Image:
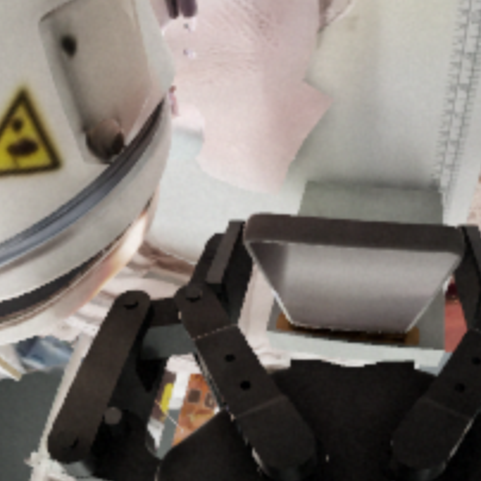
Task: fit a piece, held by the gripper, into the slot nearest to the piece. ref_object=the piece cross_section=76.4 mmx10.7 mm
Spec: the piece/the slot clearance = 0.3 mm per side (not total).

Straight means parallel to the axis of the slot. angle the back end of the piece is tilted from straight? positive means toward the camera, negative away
+17°
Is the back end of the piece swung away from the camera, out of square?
No
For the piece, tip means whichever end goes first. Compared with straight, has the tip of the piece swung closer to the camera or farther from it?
farther
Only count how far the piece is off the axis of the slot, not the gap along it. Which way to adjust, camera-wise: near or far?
Near.
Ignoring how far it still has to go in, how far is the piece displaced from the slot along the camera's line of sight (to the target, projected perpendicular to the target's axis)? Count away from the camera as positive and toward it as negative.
+4 mm
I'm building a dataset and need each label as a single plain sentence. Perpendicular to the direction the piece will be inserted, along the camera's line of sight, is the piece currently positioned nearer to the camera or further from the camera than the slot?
It is positioned further from the camera.
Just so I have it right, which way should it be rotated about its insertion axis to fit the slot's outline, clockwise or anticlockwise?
Clockwise
